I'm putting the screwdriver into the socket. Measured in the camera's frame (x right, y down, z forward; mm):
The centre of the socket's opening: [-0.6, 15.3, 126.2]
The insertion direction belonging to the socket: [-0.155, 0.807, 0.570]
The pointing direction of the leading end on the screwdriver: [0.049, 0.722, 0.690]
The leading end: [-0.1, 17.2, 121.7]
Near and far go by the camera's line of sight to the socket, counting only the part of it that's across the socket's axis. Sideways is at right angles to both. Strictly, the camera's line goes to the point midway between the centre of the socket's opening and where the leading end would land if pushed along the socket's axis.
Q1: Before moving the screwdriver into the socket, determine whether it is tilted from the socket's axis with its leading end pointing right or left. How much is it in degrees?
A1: right, 10.4°
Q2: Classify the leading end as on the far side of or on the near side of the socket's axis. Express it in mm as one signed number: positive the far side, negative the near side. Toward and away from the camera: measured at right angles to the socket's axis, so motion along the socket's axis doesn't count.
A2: -4.7
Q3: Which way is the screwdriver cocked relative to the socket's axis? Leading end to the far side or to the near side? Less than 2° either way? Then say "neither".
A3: far side
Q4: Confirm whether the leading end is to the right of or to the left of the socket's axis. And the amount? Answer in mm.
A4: right, 1.0 mm
